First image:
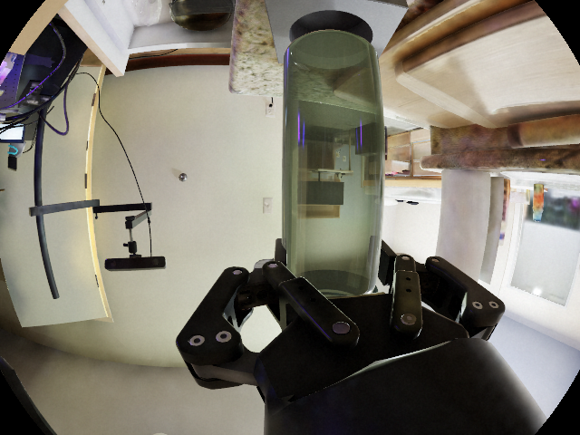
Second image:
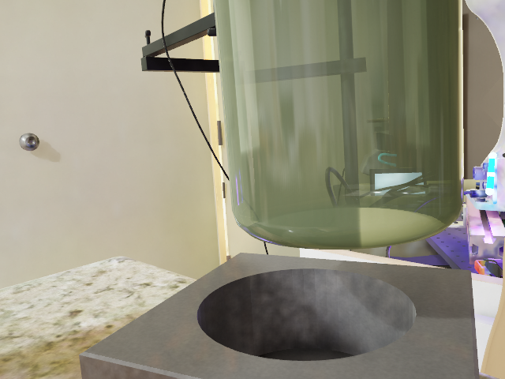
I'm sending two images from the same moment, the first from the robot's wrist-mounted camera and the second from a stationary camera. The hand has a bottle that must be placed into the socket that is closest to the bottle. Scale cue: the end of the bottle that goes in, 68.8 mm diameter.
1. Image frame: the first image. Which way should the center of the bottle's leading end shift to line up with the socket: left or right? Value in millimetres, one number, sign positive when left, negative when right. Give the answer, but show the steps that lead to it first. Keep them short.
Leading end at (330, 52), socket at (331, 37)
Gap along the axis ≈ 26.6 mm
Pushed straight in, it lands at (328, 27)
Its miss has a component of 1.4 px left
Scale that way ≈ 1.24 px/mm
Offset = 1.4 / 1.24 = 1.1 mm
Answer: -1.1
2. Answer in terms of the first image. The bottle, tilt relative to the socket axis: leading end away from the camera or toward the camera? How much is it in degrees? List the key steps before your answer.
Leading end at (330, 52)
50 mm back along its center line: (333, 112)
If it were straight, that would be at (332, 111)
The difference has a component of 0.4 px away from the camera
At about 0.47 px/mm, that's 0.4 / 0.47 = 0.9 mm
Its rear end leans asin(0.9 / 50) = 1° that way, so its leading end points toward the camera
Answer: 1° toward
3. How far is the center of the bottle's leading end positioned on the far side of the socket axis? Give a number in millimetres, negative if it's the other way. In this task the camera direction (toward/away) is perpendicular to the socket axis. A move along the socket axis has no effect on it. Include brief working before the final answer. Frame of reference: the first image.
The first image: leading end at (330, 52), socket at (331, 37)
The second image: leading end at (342, 224), socket at (303, 303)
Let g be the gap along the axis, d the offset away from the first image's camera, and s the offset to the right in the first image
s ≈ -1.1 mm
In the first image it looks 12.4 mm out along the axis: 0.78 g + 0.62 d = 12.4
In the second image it looks 13.6 mm across the axis (right is positive): -0.98 d - 0.21 s = 13.6
Solving: g = 26.7 mm, d = -13.6 mm
Answer: -13.6
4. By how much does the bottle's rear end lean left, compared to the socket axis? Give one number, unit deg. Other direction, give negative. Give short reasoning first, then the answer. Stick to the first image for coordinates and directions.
Leading end at (330, 52)
50 mm back along its center line: (333, 112)
If it were straight, that would be at (332, 111)
The difference has a component of 0.3 px right
At about 1.46 px/mm, that's 0.3 / 1.46 = 0.2 mm
Its rear end leans asin(0.2 / 50) = 0° that way
Answer: 0
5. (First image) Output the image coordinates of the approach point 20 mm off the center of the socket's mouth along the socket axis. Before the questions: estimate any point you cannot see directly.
(332, 55)
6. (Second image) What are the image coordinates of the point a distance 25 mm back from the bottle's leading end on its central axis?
(338, 145)
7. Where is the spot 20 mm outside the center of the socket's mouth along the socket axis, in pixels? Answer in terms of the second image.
(300, 245)
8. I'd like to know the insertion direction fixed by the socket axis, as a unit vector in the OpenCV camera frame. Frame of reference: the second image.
[0.06, 0.99, 0.14]
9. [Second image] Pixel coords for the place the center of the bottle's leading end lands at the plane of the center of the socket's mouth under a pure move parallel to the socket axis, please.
(345, 305)
